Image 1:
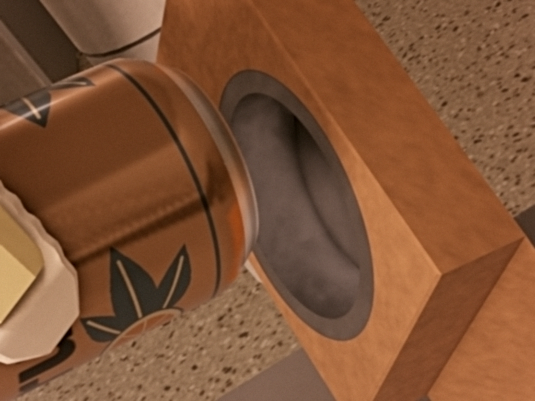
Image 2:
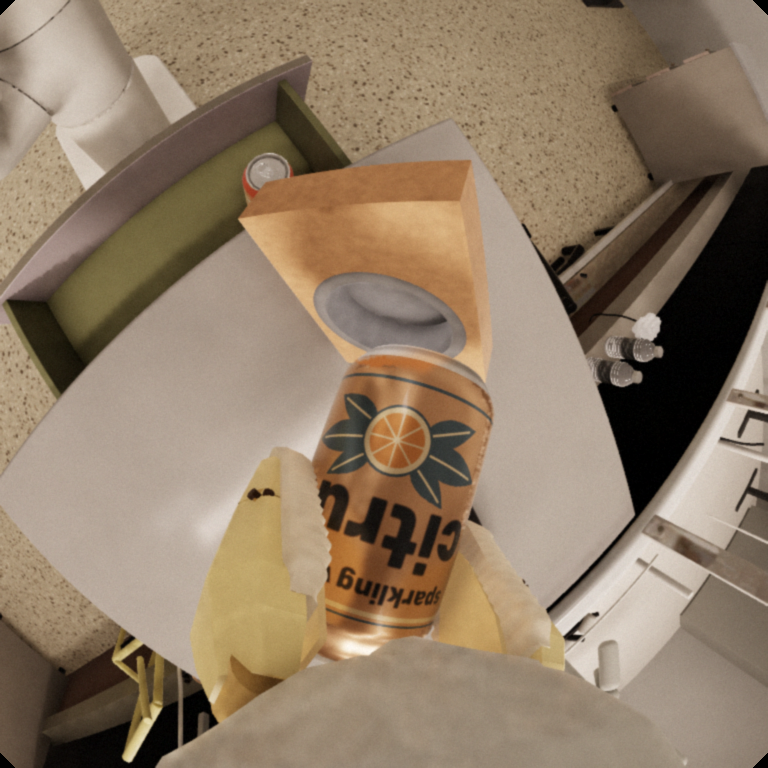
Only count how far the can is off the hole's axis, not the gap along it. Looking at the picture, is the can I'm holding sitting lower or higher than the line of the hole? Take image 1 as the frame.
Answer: higher

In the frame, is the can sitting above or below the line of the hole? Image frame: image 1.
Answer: Above

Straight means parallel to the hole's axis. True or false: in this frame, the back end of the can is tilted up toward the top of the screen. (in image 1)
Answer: False

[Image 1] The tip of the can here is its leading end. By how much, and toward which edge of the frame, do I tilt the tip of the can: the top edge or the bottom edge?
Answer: 3.0° toward the bottom edge

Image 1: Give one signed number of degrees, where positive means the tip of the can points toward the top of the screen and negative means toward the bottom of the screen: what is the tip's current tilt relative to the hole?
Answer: 3.0

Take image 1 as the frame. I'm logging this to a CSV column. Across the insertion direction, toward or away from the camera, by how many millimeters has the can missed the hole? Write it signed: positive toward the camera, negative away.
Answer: 22

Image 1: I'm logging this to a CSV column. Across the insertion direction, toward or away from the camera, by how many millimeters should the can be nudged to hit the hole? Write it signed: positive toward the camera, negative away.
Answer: -22
